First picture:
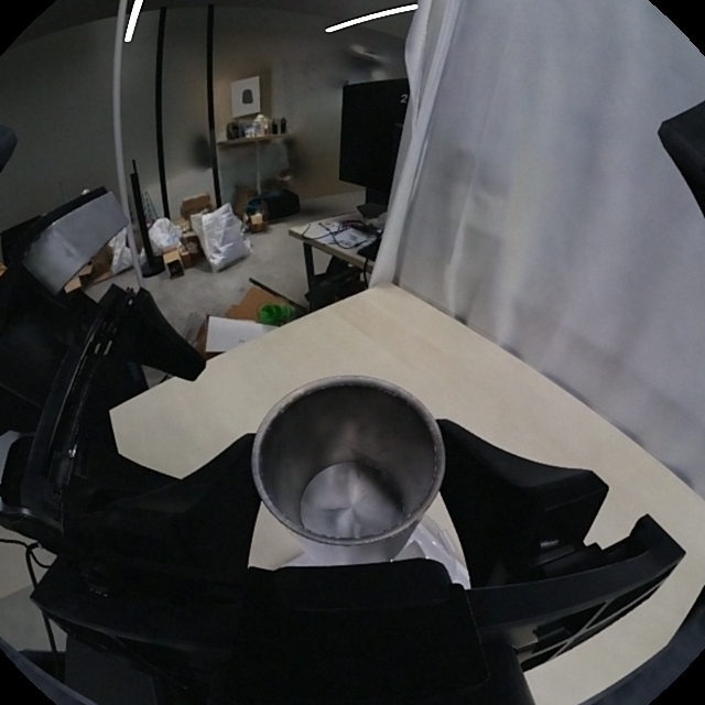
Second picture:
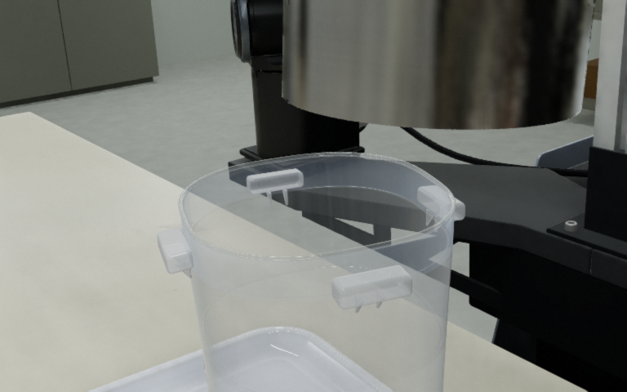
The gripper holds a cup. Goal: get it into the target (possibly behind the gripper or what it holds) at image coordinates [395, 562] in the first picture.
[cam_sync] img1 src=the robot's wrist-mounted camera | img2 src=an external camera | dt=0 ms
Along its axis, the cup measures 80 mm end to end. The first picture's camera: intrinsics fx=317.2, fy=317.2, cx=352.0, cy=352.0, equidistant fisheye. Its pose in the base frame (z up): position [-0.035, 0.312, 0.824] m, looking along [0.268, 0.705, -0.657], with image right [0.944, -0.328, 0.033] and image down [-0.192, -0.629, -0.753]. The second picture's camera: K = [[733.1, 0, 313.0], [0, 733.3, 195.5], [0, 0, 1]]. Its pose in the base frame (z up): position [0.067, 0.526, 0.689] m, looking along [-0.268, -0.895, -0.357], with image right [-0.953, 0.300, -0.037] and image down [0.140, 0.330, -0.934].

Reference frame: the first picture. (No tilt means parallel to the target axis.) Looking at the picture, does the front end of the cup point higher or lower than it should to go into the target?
higher
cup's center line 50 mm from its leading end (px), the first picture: (350, 480)
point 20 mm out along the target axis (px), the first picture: (400, 556)
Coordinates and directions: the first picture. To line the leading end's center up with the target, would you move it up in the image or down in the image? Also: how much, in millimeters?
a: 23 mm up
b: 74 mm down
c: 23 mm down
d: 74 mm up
c
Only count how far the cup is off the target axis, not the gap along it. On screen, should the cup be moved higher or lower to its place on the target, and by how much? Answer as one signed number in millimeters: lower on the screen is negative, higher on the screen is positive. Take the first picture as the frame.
-23 mm
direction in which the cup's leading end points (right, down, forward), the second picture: [-0.02, 0.95, 0.31]
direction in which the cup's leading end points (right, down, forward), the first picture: [0.02, 0.72, 0.69]
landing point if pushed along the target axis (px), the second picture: (425, 226)
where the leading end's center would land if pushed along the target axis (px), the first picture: (350, 530)
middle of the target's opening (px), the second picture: (316, 196)
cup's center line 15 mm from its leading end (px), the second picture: (432, 31)
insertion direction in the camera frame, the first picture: [-0.03, 0.75, 0.66]
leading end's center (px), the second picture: (427, 96)
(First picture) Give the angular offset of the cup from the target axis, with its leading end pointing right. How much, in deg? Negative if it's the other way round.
+3.1
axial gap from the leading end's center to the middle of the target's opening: 34 mm
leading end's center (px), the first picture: (352, 514)
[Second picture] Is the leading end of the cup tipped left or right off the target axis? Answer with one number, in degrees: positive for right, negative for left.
-3.0
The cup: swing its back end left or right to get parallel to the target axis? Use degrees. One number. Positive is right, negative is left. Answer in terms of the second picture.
-3.0
